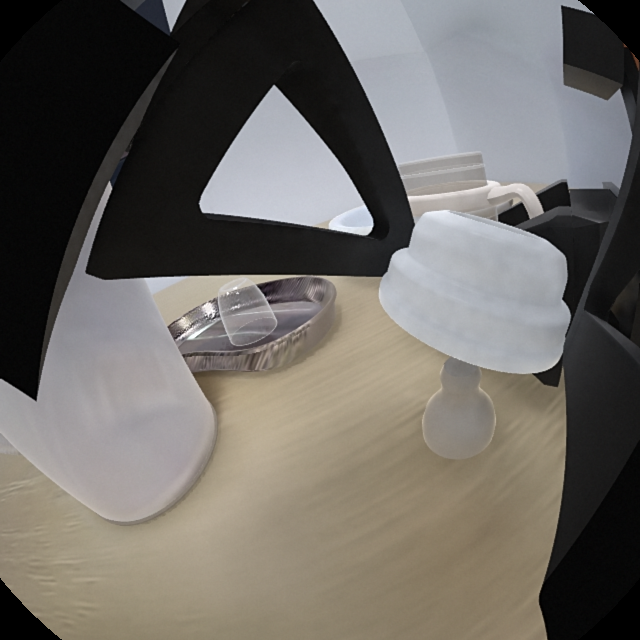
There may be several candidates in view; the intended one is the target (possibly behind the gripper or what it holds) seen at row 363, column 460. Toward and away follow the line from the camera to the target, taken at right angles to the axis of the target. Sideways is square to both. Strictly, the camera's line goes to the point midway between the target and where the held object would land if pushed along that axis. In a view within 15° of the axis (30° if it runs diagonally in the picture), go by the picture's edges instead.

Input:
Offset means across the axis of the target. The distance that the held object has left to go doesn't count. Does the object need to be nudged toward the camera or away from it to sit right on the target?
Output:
Toward it

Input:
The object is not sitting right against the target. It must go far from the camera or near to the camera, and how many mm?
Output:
Near to the camera, by 4.8 mm.

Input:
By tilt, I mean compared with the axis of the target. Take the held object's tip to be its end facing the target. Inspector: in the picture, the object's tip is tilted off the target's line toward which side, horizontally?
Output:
Left

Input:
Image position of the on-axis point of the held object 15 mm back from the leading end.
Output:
(489, 258)

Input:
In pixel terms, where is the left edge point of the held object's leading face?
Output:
(381, 287)

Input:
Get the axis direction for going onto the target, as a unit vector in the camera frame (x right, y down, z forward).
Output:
[0.29, 0.85, 0.44]

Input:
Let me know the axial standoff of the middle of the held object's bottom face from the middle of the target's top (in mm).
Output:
12.8

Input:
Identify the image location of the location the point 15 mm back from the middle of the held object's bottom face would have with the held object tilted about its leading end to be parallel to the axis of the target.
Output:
(469, 258)

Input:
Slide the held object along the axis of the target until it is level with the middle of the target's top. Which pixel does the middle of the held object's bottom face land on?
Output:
(473, 352)
